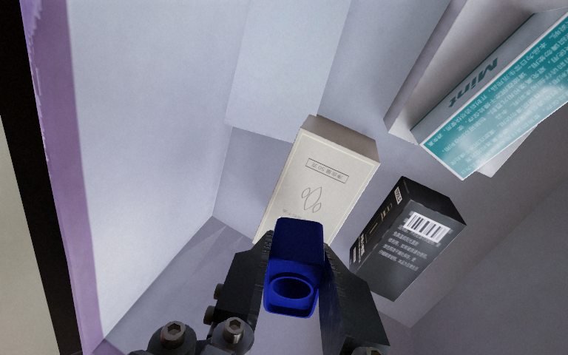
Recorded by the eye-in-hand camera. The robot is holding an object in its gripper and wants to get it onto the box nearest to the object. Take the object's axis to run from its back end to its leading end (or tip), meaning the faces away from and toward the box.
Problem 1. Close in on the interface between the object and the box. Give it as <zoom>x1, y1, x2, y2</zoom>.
<zoom>180, 70, 460, 350</zoom>
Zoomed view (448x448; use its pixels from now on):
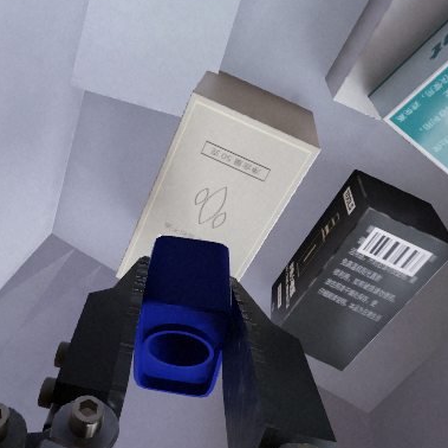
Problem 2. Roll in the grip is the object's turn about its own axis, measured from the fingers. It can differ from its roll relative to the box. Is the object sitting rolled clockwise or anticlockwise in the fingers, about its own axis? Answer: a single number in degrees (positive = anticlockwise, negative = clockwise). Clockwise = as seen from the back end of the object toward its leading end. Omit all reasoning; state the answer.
7
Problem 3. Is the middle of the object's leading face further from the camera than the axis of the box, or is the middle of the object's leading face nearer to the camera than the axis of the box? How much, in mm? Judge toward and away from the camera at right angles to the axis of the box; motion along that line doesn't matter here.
further, 0.2 mm
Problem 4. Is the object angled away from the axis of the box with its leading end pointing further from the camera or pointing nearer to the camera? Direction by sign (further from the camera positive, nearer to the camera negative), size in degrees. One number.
-11
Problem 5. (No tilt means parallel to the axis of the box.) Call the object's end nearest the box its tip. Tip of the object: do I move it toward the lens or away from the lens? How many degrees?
Away from the lens, 11°
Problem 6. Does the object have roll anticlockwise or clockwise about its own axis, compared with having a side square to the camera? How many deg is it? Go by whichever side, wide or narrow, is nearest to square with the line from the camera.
clockwise, 1°
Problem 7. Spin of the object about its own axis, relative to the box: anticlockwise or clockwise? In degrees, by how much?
anticlockwise, 15°
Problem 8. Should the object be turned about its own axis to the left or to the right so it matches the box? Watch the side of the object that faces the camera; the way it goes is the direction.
right
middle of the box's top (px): (204, 222)
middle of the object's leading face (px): (186, 283)
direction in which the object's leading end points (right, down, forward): [0.13, -0.62, 0.77]
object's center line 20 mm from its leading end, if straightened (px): (172, 328)
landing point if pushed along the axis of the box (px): (203, 222)
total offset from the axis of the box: 0.3 mm
